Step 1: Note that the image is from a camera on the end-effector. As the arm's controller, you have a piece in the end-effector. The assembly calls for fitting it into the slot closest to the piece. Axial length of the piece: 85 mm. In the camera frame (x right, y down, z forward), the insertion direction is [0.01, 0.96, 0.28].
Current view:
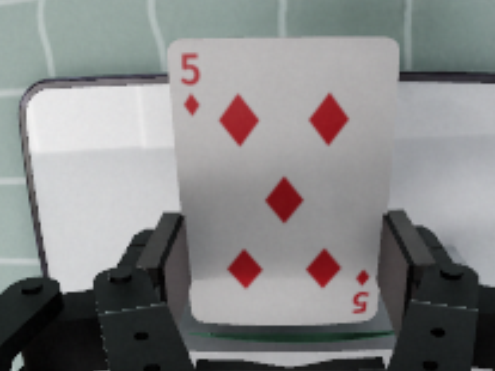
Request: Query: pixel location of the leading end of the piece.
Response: (284, 323)

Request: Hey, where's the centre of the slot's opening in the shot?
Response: (305, 338)

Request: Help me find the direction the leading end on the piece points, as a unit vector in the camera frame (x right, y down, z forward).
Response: [0.01, 0.91, 0.40]

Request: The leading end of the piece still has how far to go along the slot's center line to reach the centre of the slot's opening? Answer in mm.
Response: 4.1 mm

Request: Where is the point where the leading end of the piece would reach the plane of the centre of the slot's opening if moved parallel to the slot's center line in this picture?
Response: (284, 334)

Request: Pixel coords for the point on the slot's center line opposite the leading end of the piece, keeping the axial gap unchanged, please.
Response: (306, 327)

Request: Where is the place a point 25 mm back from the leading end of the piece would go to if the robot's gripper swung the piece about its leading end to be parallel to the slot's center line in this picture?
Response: (284, 249)

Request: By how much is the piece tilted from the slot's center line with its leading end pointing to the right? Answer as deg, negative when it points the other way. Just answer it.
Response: -0.2

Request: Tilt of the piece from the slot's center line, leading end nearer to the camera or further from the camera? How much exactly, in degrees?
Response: further, 7.9°

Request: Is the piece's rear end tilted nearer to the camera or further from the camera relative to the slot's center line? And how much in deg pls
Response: nearer, 7.9°

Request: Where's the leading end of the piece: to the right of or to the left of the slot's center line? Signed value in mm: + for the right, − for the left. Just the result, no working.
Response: -6.5

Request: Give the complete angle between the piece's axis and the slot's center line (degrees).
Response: 7.9°
